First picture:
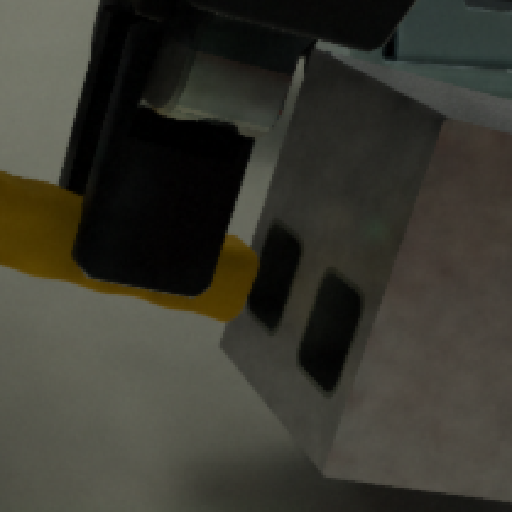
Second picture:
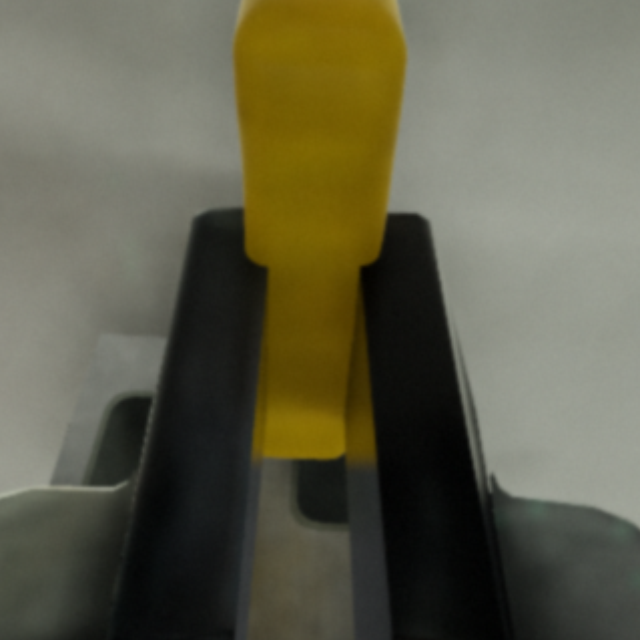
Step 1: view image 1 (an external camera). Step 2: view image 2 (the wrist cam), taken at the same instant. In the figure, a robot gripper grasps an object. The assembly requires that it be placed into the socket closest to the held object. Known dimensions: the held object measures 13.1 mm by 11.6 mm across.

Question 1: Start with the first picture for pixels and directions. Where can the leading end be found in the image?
[244, 282]

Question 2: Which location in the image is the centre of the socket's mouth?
[273, 276]

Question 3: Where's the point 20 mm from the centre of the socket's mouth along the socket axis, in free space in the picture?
[163, 254]

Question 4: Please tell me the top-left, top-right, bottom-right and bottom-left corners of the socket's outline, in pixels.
[272, 218], [303, 245], [274, 336], [245, 304]

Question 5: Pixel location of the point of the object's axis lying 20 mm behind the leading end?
[130, 252]

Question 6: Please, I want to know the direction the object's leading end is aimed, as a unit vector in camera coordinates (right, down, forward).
[0.88, 0.23, 0.41]

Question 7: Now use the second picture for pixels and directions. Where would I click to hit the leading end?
[300, 418]

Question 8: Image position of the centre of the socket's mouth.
[358, 462]

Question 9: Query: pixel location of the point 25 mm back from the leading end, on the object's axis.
[306, 268]

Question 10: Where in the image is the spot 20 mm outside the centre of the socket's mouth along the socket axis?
[375, 353]

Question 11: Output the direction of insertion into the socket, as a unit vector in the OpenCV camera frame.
[-0.05, 0.78, 0.63]

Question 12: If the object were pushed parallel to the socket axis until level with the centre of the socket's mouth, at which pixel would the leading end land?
[297, 460]

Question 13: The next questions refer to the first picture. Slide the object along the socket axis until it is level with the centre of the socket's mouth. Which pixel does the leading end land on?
[289, 290]

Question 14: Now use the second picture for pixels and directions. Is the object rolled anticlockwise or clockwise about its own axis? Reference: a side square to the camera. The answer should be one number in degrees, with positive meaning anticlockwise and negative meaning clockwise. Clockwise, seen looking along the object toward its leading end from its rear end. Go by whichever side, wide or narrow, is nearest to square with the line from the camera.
-1

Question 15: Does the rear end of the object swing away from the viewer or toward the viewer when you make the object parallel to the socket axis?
Away

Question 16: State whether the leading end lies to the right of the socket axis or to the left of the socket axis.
Left

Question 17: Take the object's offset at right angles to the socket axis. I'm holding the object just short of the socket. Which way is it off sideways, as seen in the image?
Left.

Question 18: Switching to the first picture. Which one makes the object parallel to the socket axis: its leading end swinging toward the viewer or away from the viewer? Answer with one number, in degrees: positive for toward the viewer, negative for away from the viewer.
2

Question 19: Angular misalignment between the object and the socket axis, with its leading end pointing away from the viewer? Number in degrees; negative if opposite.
2
